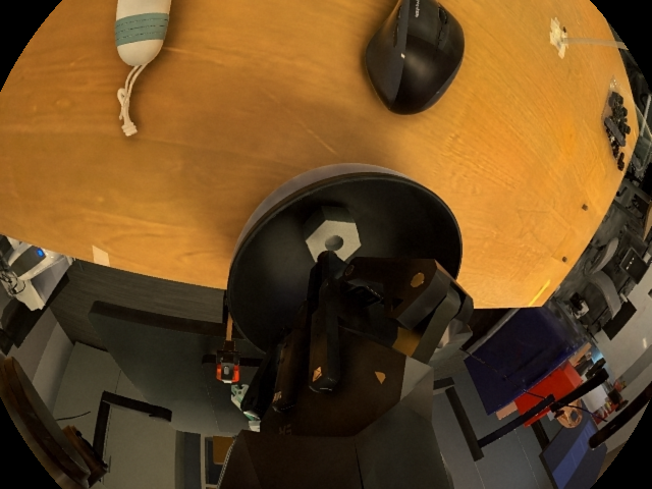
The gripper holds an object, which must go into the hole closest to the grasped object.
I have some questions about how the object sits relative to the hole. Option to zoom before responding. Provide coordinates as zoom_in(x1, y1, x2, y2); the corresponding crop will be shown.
zoom_in(270, 200, 380, 310)
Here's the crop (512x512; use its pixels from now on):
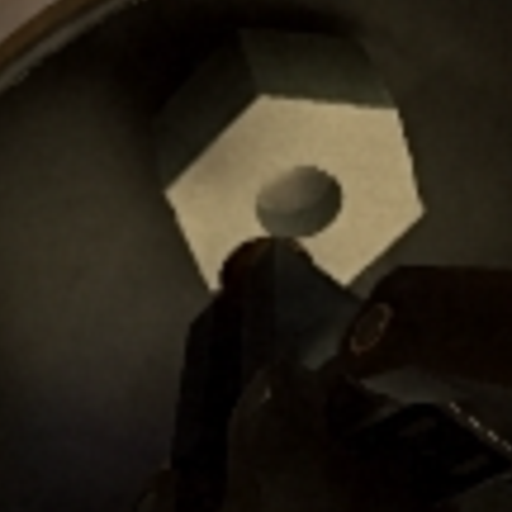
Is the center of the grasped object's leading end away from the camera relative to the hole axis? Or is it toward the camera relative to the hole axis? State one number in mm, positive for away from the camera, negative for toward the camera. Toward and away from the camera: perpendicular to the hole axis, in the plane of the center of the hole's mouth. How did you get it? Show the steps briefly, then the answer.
Leading end at (266, 271), hole at (299, 203)
Gap along the axis ≈ 22.7 mm
Pushed straight in, it lands at (242, 189)
Its miss has a component of 31.4 px toward the camera
Scale that way ≈ 4.53 px/mm
Offset = 31.4 / 4.53 = 6.9 mm
So: -6.9
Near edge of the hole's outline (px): (288, 169)
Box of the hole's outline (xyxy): [255, 166, 343, 239]
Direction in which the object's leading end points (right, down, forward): [-0.18, -0.59, 0.79]
